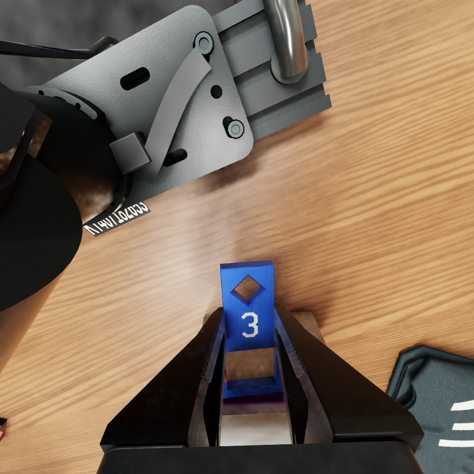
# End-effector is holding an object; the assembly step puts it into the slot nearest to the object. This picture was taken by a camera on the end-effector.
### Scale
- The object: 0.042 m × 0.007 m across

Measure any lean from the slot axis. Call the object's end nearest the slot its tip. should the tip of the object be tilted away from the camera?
yes

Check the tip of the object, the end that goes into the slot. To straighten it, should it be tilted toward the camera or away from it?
Away from it

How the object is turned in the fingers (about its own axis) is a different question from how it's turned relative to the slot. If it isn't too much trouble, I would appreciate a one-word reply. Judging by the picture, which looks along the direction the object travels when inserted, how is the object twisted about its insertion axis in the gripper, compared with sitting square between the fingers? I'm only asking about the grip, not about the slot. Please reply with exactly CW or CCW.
CCW

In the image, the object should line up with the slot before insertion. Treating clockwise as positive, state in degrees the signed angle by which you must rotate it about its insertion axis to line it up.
+4°

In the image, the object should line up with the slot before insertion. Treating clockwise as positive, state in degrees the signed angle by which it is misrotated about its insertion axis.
-4°
